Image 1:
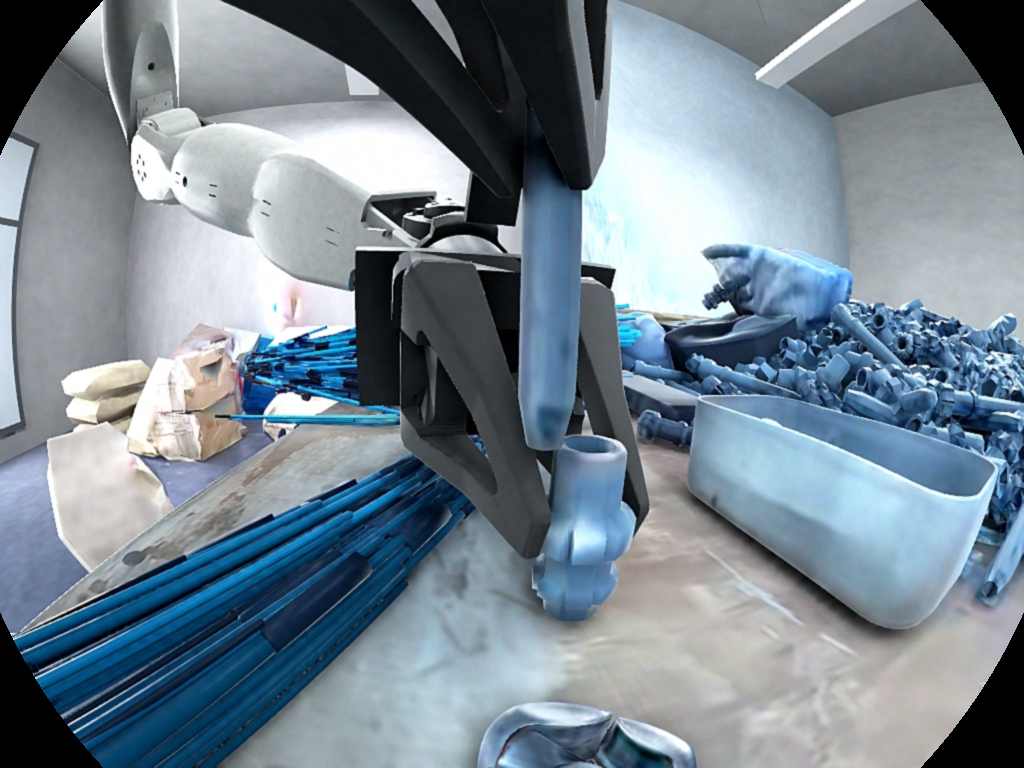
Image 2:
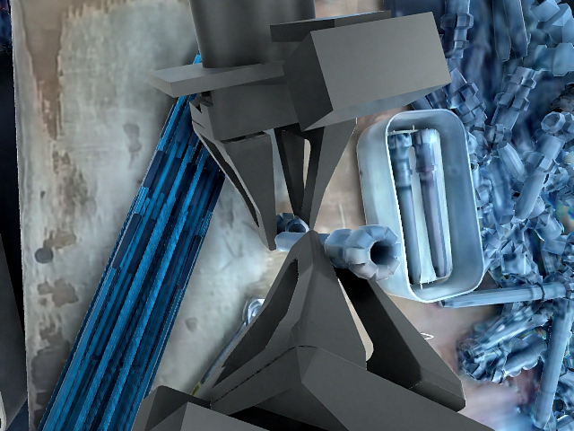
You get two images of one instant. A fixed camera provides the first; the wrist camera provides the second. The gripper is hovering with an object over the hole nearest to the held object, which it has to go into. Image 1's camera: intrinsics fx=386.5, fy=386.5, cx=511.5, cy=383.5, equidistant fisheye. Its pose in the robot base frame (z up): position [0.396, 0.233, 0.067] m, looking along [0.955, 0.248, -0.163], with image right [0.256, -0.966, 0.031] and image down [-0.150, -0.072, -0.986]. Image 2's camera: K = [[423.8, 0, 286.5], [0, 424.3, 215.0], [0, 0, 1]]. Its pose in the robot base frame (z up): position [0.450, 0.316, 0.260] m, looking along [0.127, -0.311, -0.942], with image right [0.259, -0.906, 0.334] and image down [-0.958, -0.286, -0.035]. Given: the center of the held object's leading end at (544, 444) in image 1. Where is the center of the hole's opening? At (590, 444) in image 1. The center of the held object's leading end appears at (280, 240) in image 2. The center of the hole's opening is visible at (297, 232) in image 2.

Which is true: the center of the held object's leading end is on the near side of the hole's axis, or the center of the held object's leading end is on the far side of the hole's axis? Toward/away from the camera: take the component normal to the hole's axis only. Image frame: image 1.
near side

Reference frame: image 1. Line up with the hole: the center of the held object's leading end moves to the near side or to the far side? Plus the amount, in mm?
far side, 5.9 mm

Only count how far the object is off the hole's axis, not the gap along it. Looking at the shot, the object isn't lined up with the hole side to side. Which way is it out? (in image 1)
Left
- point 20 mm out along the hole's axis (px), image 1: (597, 345)
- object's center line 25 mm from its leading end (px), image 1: (549, 309)
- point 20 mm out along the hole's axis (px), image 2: (311, 232)
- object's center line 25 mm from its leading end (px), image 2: (297, 242)
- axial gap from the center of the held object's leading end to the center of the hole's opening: 1.4 mm
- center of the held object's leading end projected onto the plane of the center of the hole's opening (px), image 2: (279, 240)
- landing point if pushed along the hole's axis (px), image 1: (543, 451)
